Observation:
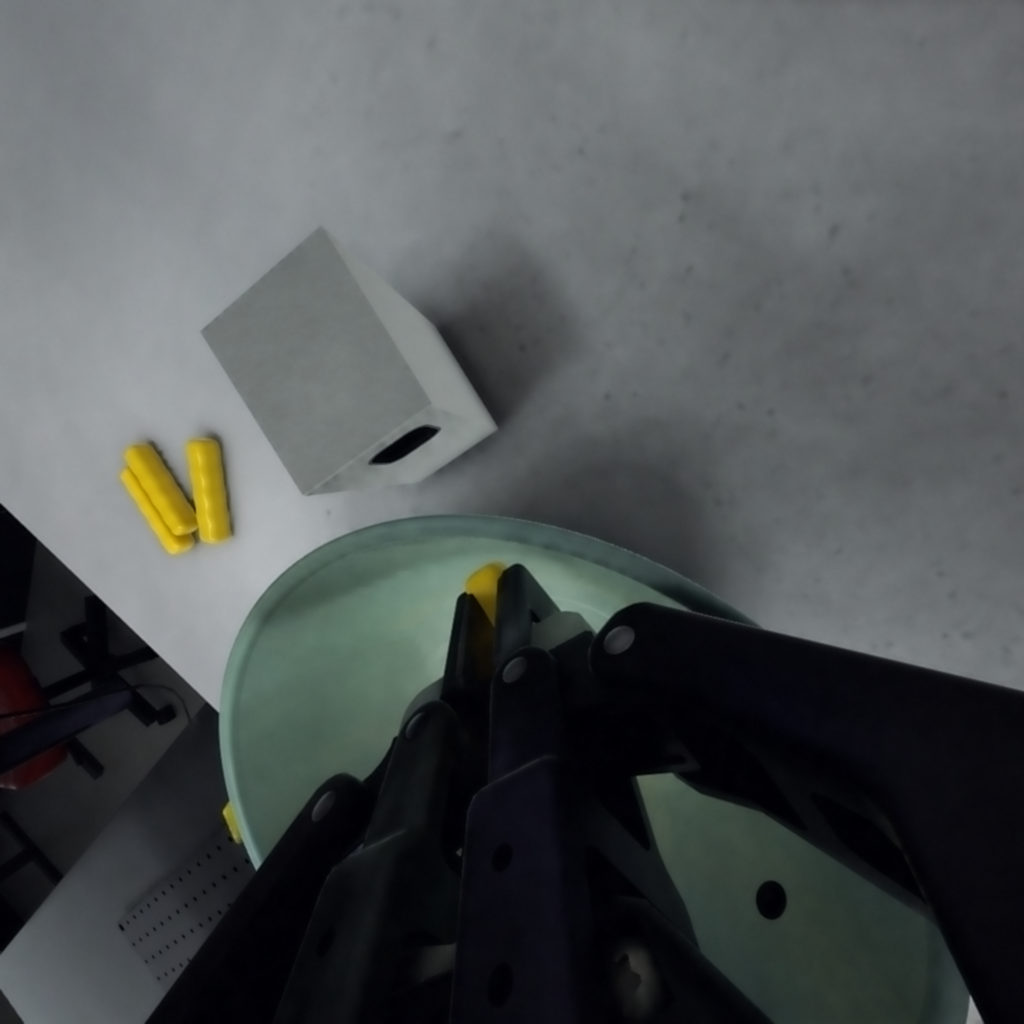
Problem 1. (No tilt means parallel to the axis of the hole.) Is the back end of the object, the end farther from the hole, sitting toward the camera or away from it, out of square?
Toward the camera

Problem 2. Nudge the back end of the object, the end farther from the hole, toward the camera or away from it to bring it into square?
Away from it

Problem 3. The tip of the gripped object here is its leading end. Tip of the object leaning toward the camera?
No

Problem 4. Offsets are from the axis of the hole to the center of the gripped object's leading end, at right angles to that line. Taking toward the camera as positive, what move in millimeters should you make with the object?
2.3 mm

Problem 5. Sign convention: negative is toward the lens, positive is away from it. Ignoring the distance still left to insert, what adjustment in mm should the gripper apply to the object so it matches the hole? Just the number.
-2.3
